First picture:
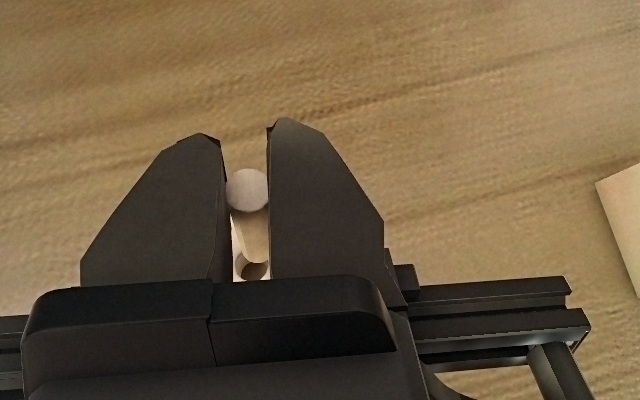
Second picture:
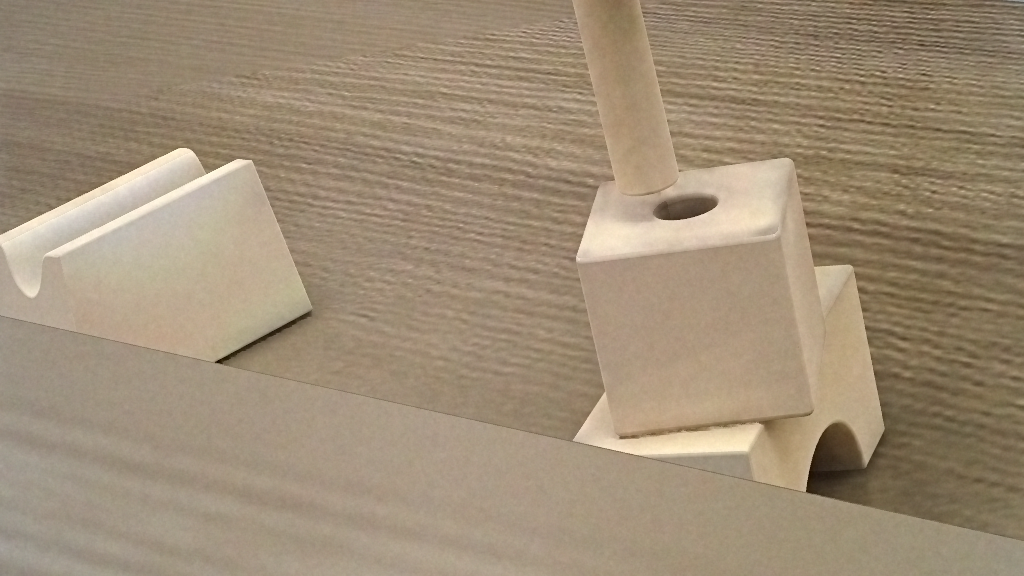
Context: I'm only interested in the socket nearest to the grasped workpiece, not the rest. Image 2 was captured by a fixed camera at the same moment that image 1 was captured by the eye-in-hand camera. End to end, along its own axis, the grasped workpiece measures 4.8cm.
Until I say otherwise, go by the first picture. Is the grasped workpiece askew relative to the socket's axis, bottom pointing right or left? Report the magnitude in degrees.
left, 0.5°
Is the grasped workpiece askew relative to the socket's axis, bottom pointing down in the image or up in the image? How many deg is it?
down, 0.6°
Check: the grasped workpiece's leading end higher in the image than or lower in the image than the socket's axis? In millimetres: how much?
higher, 4.2 mm
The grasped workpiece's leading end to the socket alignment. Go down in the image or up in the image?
down
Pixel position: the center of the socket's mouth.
(251,265)
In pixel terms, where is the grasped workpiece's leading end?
(258,247)
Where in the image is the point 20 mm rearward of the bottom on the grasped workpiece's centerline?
(254,228)
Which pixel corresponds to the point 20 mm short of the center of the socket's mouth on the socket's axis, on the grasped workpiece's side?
(246,249)
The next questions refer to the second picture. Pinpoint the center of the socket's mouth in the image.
(685,205)
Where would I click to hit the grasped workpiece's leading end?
(648,184)
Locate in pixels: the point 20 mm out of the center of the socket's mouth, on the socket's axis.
(658,79)
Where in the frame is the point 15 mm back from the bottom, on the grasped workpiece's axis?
(626,89)
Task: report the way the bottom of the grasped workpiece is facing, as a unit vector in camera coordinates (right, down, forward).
[0.23, 0.90, 0.38]
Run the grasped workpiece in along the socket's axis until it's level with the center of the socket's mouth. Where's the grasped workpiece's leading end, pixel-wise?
(655,212)
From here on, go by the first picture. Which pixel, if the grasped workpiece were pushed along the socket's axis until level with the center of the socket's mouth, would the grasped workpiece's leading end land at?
(258,250)
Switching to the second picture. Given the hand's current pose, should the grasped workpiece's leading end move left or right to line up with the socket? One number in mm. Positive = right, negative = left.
4.6
